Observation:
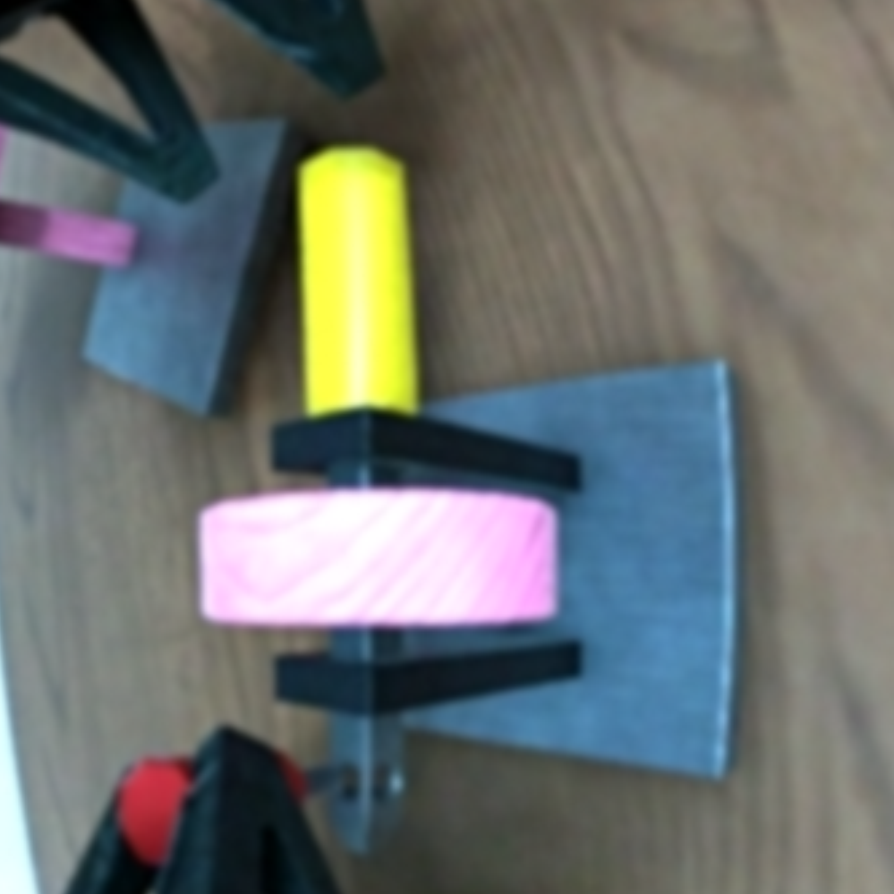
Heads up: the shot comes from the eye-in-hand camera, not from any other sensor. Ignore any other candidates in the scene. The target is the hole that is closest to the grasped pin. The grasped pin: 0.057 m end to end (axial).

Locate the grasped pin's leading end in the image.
x=339, y=776
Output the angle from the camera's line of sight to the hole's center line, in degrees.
47
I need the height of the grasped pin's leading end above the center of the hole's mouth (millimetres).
5
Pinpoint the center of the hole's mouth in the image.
x=348, y=781
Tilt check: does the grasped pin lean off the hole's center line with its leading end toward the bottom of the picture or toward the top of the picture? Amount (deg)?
0°
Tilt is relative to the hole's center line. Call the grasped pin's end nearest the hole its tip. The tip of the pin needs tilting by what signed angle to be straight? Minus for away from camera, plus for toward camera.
+20°
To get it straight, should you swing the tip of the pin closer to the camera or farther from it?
closer
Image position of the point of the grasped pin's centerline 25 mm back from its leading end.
x=274, y=790
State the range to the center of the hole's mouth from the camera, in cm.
16.4 cm
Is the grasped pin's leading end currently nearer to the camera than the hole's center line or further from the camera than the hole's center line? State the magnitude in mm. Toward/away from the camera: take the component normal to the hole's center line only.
3 mm nearer
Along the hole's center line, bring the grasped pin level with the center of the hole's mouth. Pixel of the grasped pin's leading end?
x=356, y=772
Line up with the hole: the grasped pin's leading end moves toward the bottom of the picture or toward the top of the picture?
Down
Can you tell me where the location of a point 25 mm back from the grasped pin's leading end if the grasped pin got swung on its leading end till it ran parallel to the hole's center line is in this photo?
x=239, y=799
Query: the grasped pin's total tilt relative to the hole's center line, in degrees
20
